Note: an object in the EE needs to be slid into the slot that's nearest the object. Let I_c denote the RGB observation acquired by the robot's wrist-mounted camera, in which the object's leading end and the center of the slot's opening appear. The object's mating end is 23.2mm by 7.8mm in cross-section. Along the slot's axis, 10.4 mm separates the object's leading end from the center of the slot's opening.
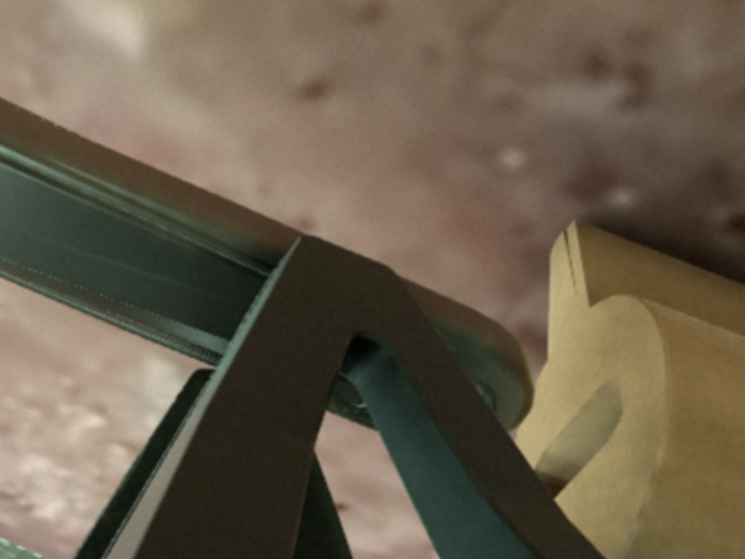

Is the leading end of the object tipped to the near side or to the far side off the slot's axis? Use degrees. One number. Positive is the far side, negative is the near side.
15
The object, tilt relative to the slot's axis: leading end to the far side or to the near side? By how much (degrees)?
15° to the far side
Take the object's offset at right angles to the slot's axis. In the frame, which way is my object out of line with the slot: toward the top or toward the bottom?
top
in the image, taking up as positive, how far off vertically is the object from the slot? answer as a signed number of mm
+1.8 mm
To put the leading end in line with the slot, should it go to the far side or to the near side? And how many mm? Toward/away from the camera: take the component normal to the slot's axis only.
2.4 mm to the far side
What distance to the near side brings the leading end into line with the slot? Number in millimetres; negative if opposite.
-2.4
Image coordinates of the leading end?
(518, 411)
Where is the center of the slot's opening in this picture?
(574, 446)
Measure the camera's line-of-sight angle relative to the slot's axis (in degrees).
66
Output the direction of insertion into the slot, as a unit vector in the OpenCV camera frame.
[0.93, 0.35, 0.10]
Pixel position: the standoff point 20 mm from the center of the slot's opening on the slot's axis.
(447, 400)
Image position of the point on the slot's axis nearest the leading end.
(508, 422)
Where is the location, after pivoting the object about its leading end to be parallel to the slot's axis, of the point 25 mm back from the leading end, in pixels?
(353, 352)
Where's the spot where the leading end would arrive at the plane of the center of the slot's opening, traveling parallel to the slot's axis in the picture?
(584, 436)
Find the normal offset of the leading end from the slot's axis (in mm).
3.0
